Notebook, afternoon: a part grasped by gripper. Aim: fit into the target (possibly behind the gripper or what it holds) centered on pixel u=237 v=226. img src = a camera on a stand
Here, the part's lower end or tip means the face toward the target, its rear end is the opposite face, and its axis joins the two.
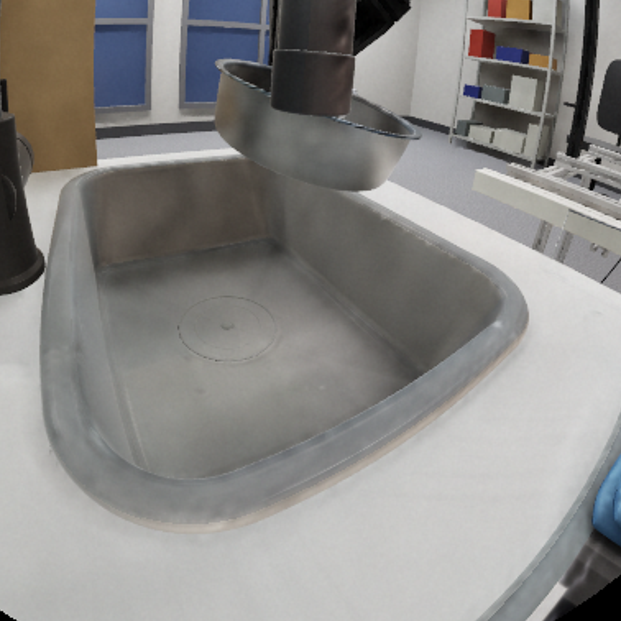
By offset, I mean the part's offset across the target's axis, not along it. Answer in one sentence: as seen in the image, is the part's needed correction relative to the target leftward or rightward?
Its needed correction is leftward.
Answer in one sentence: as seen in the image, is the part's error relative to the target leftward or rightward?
Its error is rightward.
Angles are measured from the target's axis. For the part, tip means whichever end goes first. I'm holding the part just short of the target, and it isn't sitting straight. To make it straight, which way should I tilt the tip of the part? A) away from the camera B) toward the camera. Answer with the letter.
B
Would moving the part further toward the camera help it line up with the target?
Yes
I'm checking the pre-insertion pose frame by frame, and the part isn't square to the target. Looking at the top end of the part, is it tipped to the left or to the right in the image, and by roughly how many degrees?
To the right, about 14°
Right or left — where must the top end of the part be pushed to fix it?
It must be pushed to the left.
